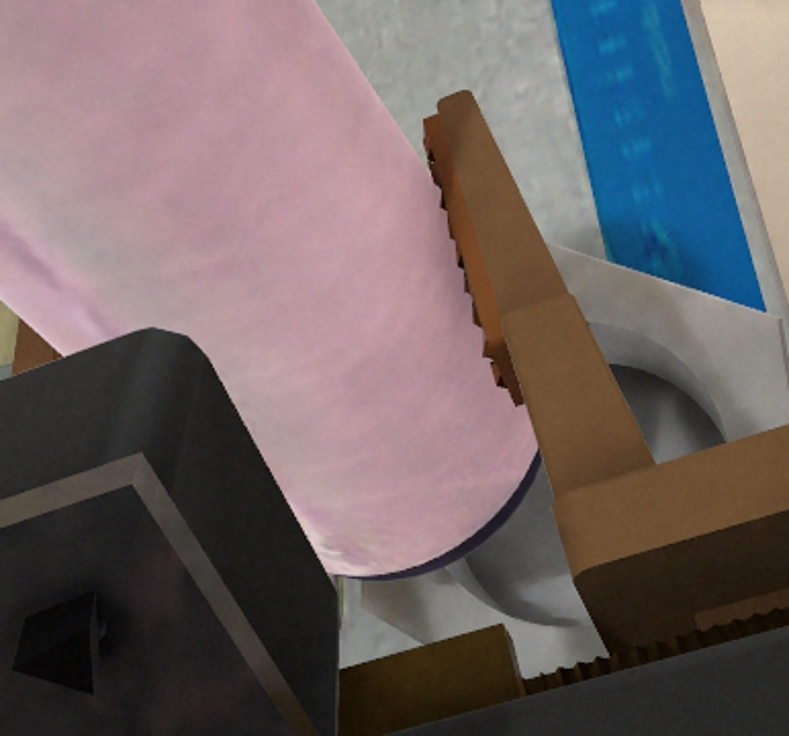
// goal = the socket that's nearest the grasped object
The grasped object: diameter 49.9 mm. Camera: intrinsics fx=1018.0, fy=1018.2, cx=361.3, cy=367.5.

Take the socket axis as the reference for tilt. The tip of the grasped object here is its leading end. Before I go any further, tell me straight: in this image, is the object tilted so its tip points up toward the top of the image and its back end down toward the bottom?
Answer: No
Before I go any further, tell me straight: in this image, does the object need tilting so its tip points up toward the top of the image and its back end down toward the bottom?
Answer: Yes
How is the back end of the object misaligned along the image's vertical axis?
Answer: Tilted up
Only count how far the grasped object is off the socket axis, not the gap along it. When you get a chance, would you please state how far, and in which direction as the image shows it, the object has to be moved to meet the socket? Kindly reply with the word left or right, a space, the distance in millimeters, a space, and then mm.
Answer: right 20.3 mm
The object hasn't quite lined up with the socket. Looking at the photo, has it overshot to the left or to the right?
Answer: It has overshot to the left.
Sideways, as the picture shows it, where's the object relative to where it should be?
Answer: Too far left
